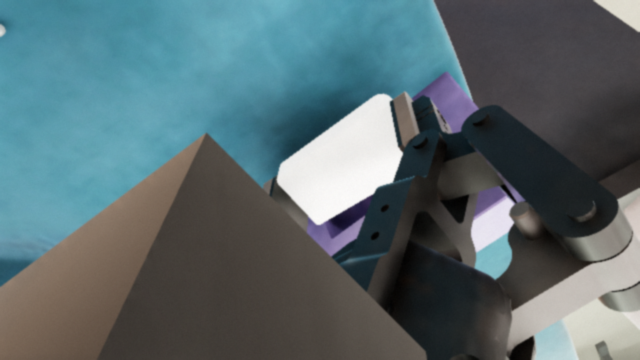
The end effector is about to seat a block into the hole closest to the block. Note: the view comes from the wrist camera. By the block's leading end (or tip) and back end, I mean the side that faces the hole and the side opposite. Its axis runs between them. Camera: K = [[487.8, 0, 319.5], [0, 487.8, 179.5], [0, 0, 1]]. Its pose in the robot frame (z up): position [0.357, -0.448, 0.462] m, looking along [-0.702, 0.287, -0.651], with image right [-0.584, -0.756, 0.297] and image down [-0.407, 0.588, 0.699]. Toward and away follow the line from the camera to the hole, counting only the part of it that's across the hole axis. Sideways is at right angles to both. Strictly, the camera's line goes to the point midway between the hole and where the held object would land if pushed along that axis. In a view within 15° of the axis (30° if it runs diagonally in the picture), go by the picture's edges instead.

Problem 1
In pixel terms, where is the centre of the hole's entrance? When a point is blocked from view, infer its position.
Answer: (377, 191)
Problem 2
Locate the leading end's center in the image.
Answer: (371, 187)
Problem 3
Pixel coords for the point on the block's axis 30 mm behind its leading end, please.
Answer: (327, 136)
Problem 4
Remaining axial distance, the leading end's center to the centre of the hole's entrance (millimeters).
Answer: 5.3 mm
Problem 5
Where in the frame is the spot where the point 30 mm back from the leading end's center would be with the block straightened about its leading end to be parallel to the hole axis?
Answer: (330, 155)
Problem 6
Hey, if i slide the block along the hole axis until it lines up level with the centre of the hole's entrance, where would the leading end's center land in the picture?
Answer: (377, 192)
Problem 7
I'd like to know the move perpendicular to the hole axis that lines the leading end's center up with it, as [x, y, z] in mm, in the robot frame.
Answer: [0.0, -0.3, -0.5]
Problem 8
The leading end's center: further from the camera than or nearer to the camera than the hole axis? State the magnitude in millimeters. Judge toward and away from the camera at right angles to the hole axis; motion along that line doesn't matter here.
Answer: nearer, 0.4 mm
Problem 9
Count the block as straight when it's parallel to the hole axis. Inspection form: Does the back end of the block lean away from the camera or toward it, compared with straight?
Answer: The back end leans 21° away from the camera.
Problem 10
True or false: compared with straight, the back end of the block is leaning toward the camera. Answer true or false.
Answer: false
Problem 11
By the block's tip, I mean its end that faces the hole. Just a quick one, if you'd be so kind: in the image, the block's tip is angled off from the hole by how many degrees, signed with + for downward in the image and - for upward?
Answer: +11°
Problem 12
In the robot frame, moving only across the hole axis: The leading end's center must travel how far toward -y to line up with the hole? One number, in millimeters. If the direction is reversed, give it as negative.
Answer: 0.3
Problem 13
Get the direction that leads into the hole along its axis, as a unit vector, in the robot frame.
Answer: [-1.00, 0.00, 0.00]
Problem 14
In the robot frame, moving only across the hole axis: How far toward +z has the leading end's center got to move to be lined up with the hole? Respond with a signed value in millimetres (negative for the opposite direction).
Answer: -0.5
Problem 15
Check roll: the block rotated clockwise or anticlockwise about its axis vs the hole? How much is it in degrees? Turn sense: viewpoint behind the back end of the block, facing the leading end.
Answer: clockwise, 7°
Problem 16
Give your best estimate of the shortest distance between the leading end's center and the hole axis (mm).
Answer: 0.6 mm
